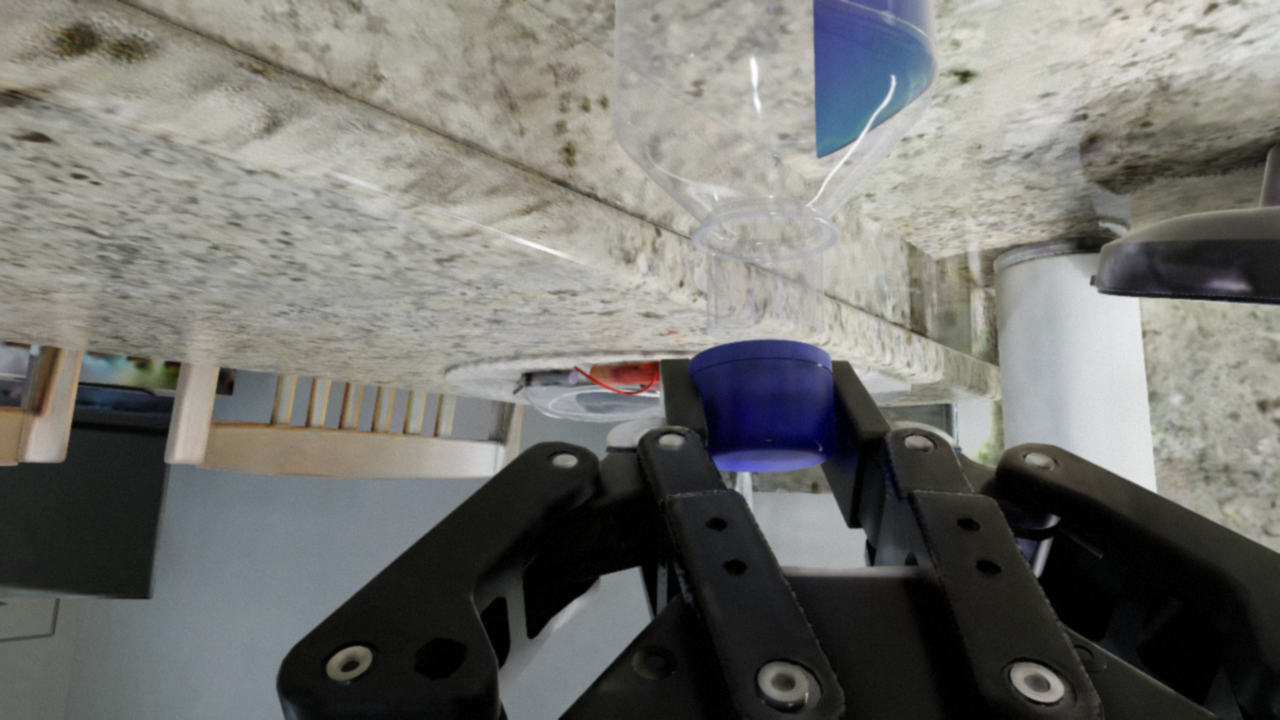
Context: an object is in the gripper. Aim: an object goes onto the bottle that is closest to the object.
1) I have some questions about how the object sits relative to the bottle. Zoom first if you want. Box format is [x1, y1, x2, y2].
[650, 270, 890, 510]
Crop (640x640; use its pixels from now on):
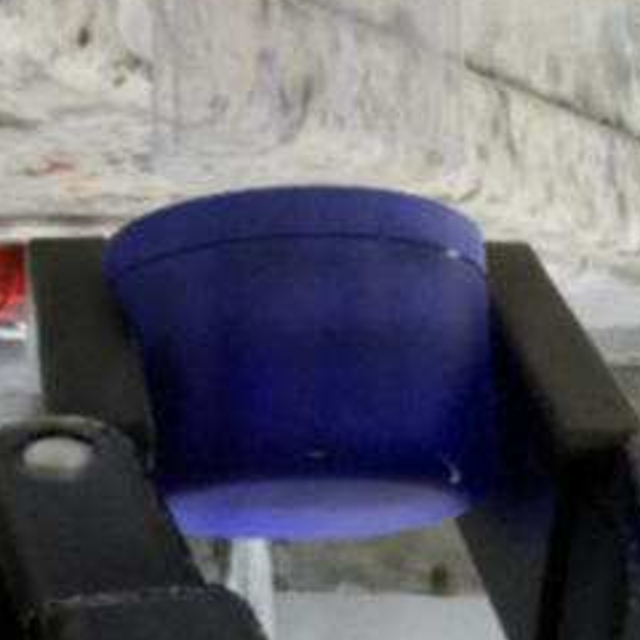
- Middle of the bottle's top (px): x=306, y=164
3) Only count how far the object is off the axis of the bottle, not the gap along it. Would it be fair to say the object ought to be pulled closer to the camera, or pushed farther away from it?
pulled
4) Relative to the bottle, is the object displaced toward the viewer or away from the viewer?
Away from the viewer
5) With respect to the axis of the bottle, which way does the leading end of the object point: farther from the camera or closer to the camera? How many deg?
9° farther
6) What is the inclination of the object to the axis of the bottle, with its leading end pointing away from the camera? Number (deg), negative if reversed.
9
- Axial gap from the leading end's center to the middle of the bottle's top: 6.3 mm
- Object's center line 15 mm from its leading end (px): x=298, y=425
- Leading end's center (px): x=288, y=249
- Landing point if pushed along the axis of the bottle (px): x=288, y=175
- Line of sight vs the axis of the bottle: 78°
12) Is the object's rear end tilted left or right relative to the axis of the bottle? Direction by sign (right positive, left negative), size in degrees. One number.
3
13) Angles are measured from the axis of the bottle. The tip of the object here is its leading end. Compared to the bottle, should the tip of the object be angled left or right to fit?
Right.
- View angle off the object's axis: 72°
